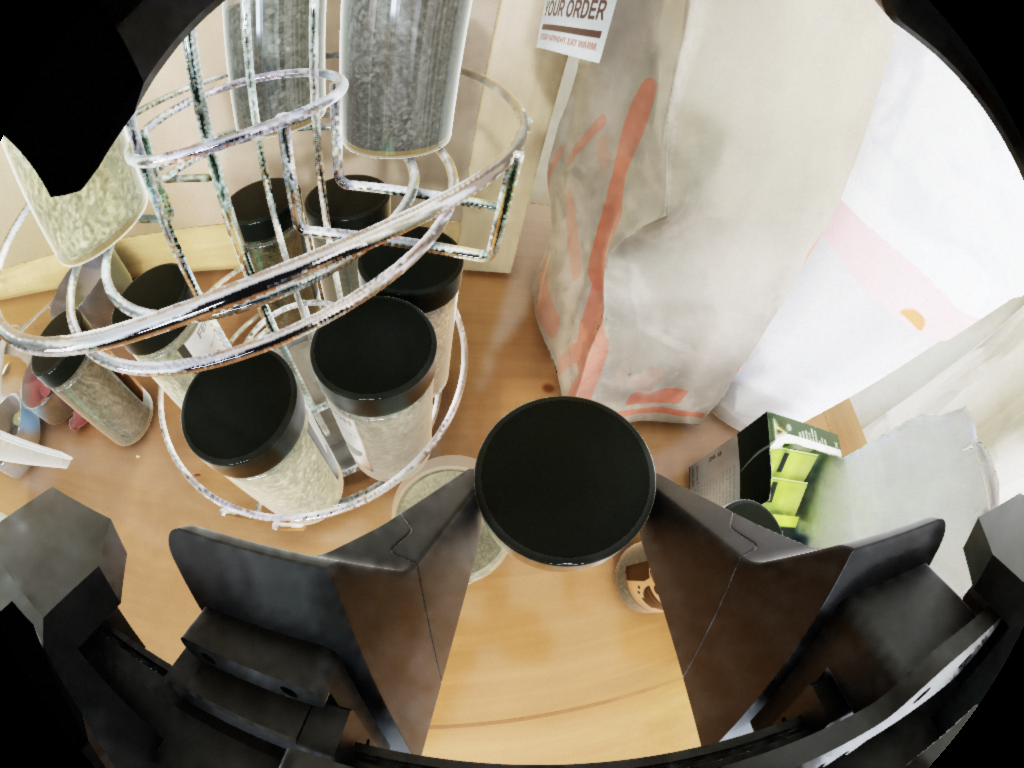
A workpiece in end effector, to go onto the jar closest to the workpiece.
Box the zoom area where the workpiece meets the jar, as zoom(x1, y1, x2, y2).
zoom(370, 280, 770, 680)
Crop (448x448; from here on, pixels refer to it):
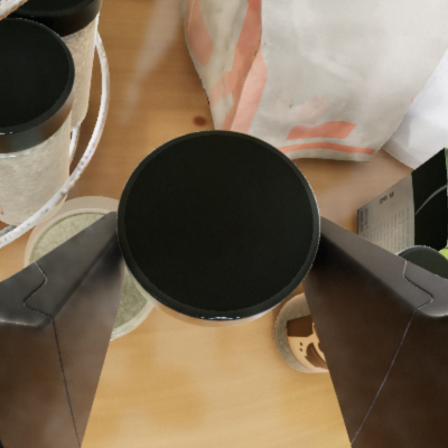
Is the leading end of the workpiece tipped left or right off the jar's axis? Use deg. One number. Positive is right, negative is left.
13
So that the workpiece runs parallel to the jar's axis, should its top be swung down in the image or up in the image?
Down
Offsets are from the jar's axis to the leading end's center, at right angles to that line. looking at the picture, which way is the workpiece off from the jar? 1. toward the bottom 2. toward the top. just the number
2
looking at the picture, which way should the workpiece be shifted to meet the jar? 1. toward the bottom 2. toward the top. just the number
1
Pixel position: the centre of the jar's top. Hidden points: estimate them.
[93, 271]
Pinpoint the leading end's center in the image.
[215, 234]
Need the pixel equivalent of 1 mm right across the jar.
3.3
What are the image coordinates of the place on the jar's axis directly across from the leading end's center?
[104, 238]
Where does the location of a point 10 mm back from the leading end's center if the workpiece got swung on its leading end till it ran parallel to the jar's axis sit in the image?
[230, 221]
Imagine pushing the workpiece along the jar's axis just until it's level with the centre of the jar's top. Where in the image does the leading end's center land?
[177, 267]
